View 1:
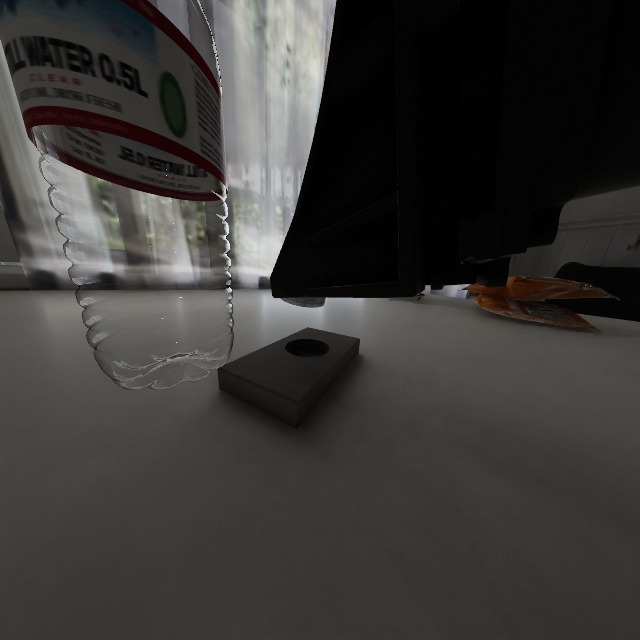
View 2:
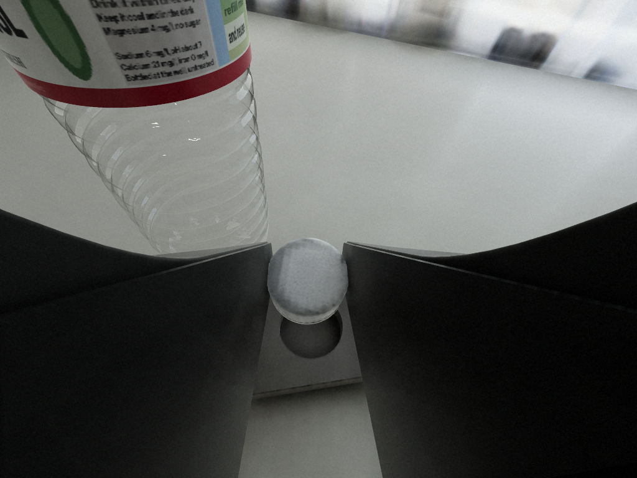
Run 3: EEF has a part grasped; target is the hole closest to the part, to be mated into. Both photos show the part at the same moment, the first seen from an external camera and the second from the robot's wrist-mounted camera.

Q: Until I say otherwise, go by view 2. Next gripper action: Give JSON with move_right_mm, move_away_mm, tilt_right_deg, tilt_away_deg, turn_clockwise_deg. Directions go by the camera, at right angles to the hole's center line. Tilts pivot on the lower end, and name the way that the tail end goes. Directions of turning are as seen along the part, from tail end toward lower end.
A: {"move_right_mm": 2.8, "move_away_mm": -3.6, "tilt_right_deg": 0, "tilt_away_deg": 11, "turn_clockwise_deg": 0}
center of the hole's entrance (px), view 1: (307, 346)
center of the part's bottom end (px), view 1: (302, 299)
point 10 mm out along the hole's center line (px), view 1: (308, 332)
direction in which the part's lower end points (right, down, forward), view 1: [-0.20, 0.91, 0.37]
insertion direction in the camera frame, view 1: [-0.06, 0.96, 0.26]
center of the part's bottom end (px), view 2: (307, 285)
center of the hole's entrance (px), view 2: (311, 324)
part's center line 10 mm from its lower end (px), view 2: (307, 277)
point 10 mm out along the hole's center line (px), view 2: (311, 316)
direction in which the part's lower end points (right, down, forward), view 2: [-0.05, 0.44, 0.90]
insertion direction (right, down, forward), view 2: [-0.06, 0.60, 0.80]
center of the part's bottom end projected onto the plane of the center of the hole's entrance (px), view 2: (305, 316)
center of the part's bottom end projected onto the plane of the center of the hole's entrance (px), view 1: (300, 346)
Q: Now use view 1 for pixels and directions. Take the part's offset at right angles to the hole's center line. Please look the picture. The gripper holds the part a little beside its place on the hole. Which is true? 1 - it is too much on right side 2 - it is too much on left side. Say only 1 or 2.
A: 2
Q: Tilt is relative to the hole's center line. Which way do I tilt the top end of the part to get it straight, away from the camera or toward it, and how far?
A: Away from the camera, 8 degrees
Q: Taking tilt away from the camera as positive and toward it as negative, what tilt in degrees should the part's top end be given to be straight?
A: +8°
